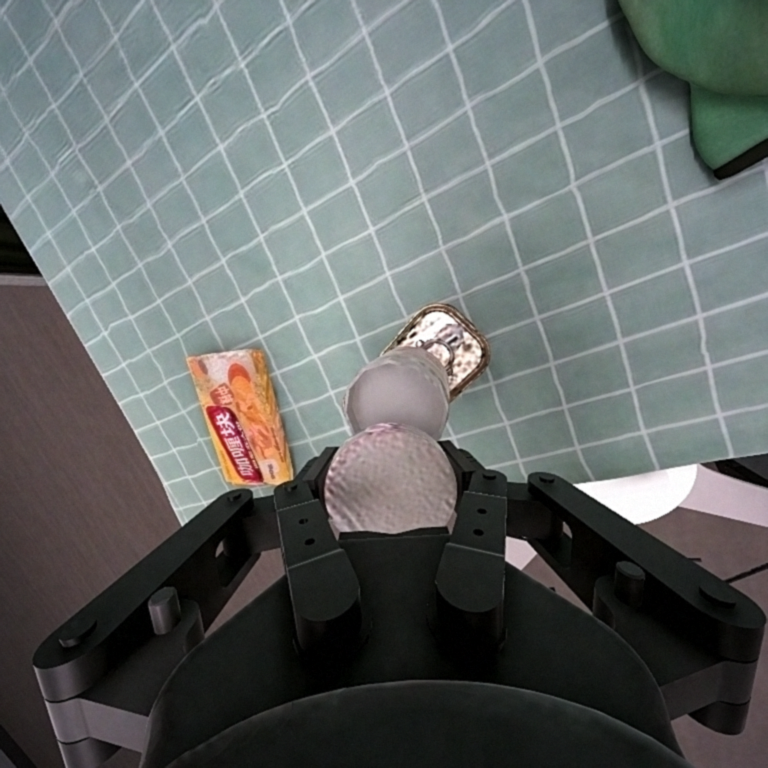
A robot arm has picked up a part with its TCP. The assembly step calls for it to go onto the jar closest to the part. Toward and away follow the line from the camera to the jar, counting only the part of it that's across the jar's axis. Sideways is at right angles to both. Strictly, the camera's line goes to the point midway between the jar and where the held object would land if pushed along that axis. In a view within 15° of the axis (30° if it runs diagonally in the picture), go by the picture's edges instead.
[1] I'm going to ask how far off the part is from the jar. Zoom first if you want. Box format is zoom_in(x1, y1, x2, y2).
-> zoom_in(240, 230, 570, 560)
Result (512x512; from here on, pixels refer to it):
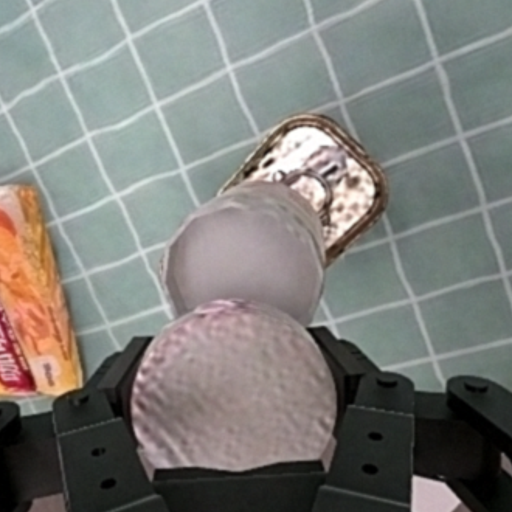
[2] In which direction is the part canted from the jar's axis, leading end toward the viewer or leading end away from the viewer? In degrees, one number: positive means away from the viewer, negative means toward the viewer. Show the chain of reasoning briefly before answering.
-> Leading end at (232, 390)
10 mm back along its center line: (234, 409)
If it were straight, that would be at (224, 412)
The difference has a component of 5.8 px toward the viewer
At about 3.11 px/mm, that's 5.8 / 3.11 = 1.9 mm
Its tail end leans asin(1.9 / 10) = 11° that way, so its leading end points away from the viewer
=> 11
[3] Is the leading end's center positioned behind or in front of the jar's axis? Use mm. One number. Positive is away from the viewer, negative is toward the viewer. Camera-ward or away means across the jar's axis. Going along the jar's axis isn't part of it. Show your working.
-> Leading end at (232, 390), jar at (237, 282)
Gap along the axis ≈ 13.1 mm
Pushed straight on, it lands at (242, 365)
Its miss has a component of 73.1 px away from the viewer
Scale that way ≈ 2.91 px/mm
Offset = 73.1 / 2.91 = 25.1 mm
=> 25.1
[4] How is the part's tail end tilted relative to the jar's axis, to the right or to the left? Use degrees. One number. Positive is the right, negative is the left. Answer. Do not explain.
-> 11
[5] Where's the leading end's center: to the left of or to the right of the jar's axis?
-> right
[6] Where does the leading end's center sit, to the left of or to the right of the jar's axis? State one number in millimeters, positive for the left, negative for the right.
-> -11.7
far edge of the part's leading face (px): (199, 469)
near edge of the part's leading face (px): (268, 304)
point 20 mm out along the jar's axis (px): (221, 310)
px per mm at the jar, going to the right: 3.4
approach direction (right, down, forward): [0.24, -0.27, 0.93]
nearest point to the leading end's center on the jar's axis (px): (227, 300)
